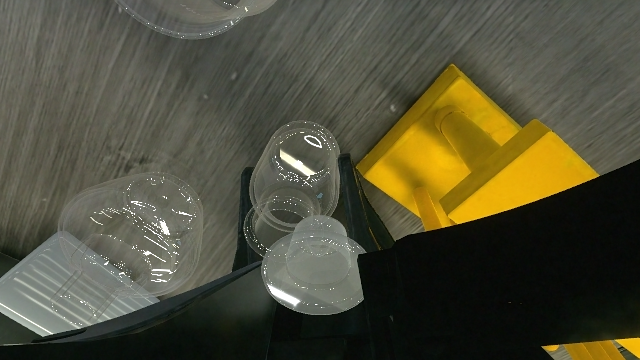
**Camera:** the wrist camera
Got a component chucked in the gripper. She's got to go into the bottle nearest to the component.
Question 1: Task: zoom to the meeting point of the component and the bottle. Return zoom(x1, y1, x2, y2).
zoom(200, 140, 400, 340)
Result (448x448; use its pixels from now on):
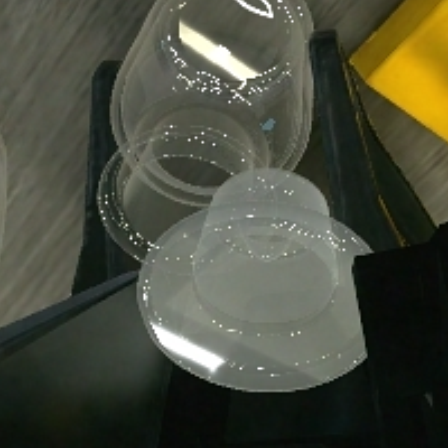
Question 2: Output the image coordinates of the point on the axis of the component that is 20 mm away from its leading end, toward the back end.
[262, 301]
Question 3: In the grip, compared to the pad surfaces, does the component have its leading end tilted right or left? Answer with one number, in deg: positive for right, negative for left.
0
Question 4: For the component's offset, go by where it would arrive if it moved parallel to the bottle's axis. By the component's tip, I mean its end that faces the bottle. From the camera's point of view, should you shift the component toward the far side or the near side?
The far side
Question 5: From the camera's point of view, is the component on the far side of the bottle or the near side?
The near side
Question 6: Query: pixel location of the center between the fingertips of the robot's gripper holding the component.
[262, 249]
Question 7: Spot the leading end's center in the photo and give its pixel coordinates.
[269, 215]
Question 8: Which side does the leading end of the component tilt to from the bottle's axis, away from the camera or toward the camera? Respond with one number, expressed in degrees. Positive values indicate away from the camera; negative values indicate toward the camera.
-1
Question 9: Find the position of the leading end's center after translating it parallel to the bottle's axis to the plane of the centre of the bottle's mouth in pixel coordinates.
[269, 209]
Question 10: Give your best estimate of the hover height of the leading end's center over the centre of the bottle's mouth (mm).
2 mm
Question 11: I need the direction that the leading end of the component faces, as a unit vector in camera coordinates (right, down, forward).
[0.05, -0.50, 0.86]
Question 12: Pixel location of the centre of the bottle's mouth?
[186, 211]
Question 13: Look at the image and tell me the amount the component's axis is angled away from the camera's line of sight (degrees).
40°
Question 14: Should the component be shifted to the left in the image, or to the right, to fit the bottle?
It should be shifted to the left.
